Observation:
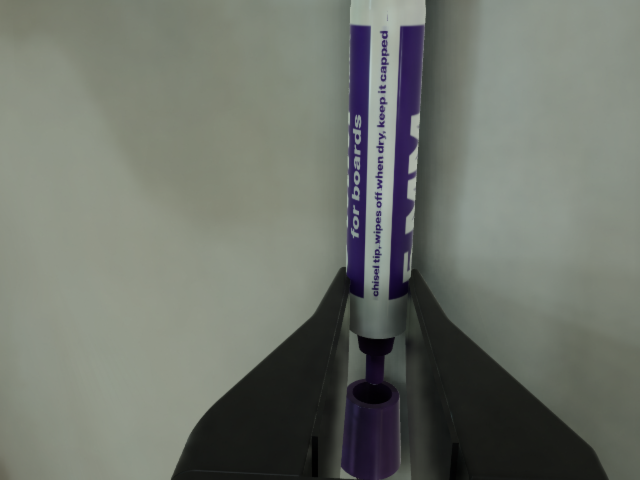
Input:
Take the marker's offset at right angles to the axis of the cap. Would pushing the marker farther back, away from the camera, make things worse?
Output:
No

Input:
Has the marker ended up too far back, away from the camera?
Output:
No

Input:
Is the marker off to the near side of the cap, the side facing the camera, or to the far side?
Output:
near

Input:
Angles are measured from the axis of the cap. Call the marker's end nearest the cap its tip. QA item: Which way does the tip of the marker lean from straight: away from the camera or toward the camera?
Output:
The tip leans 2° away from the camera.

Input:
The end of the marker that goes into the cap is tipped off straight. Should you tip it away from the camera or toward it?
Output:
toward
